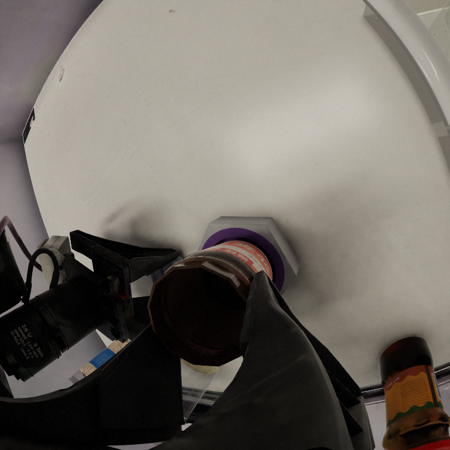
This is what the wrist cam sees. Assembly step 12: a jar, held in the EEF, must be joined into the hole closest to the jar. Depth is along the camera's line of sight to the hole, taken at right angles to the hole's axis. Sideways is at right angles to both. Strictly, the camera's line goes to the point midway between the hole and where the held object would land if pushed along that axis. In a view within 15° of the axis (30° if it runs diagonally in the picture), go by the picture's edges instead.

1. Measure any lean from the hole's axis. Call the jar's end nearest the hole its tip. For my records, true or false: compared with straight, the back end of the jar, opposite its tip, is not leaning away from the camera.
True
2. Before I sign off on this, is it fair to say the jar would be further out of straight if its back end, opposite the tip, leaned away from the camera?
No
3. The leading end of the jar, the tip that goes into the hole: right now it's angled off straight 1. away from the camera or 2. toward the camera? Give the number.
1
